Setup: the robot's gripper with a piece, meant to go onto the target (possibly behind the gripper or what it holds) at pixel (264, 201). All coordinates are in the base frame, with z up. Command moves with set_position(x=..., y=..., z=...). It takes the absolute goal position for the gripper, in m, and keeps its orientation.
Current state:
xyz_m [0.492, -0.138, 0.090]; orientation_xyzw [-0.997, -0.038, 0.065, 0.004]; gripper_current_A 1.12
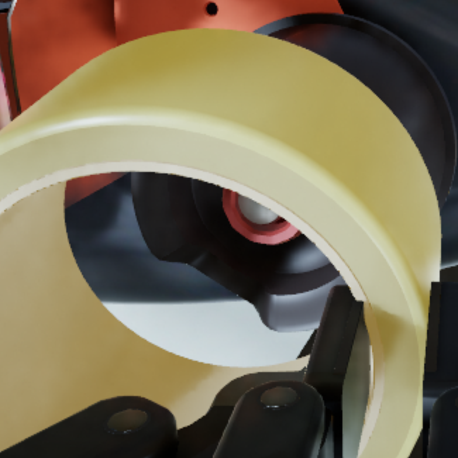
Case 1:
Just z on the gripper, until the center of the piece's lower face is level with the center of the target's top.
set_position(x=0.492, y=-0.138, z=0.077)
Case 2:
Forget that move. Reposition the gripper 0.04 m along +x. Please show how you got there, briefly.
Now at [0.492, -0.138, 0.090]
Move by [0.040, 0.000, 0.000]
x: 0.492 + 0.040 = 0.532
y: -0.138 + 0.000 = -0.138
z: 0.090 + 0.000 = 0.090
Answer: set_position(x=0.532, y=-0.138, z=0.090)
